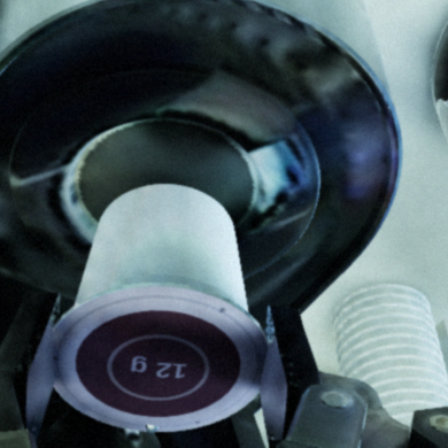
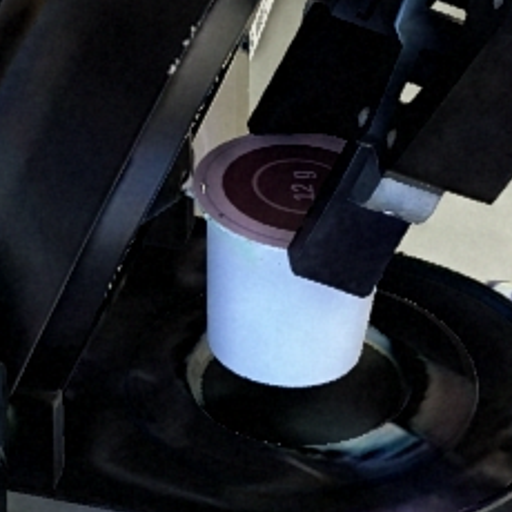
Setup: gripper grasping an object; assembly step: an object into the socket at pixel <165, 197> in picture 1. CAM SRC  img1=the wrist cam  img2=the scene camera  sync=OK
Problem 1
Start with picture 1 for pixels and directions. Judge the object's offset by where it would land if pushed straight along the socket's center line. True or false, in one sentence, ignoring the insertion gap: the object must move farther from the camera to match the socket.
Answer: False, it must not move farther from the camera.

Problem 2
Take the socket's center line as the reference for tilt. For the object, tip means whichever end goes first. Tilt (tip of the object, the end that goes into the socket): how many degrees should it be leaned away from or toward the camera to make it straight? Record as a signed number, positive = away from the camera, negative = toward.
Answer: -4°

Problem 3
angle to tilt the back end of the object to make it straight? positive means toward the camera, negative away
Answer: -4°

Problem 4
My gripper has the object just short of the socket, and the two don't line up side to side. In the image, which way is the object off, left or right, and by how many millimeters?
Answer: Right, 1 mm

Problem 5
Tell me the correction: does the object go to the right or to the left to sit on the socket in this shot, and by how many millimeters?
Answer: To the left, 1 millimeter
